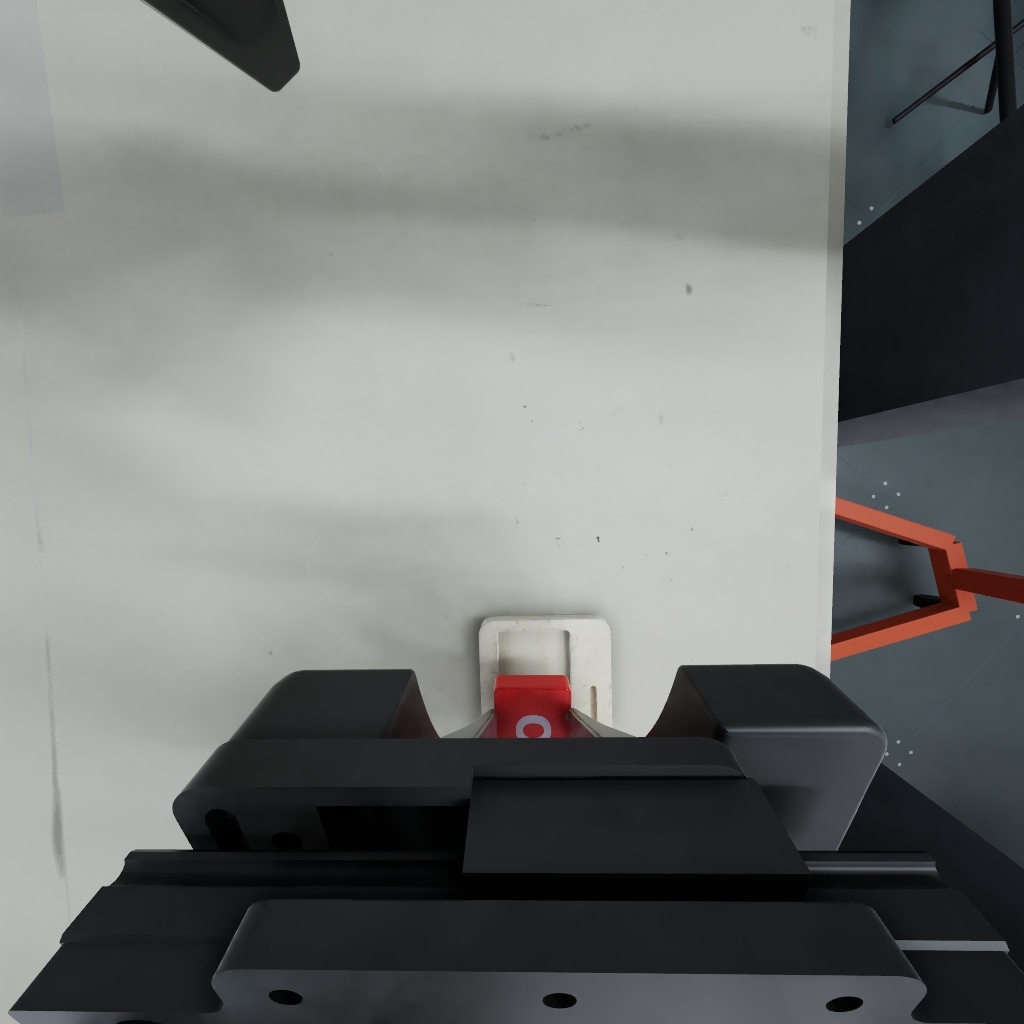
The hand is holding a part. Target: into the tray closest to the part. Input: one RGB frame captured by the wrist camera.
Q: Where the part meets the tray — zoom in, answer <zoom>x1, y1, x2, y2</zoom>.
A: <zoom>410, 550, 670, 810</zoom>
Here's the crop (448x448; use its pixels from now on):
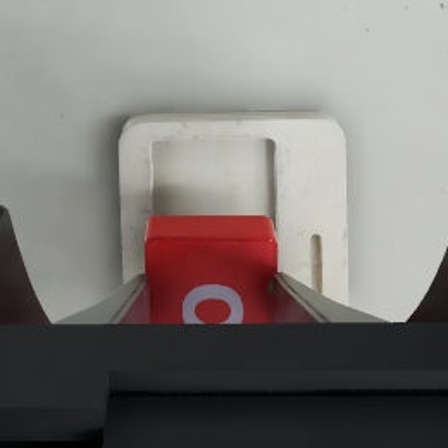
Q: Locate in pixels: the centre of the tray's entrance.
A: (216, 264)
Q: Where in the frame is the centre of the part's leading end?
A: (210, 273)
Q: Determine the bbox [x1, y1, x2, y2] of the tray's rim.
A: [149, 137, 282, 386]
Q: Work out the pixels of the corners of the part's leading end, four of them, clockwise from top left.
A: (146, 214), (273, 214), (272, 331), (149, 331)
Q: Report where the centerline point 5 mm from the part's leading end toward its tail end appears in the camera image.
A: (211, 287)
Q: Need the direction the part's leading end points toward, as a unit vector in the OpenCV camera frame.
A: [0.02, -0.12, 0.99]
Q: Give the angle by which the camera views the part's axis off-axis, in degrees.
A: 36
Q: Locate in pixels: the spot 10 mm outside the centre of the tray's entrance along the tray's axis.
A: (217, 286)
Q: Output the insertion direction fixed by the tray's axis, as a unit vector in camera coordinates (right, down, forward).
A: [0.03, -0.04, 1.00]
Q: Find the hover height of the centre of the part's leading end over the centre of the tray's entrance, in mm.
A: 12.1
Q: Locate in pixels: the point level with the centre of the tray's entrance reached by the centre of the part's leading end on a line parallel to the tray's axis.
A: (209, 246)
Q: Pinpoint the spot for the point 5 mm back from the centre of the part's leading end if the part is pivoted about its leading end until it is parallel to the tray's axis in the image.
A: (210, 286)
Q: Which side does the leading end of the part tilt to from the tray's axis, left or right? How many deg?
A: 0°
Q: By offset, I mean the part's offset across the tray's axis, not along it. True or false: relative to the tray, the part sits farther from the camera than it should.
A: False
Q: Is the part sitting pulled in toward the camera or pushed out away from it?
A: Pulled in toward the camera, 4.8 mm.
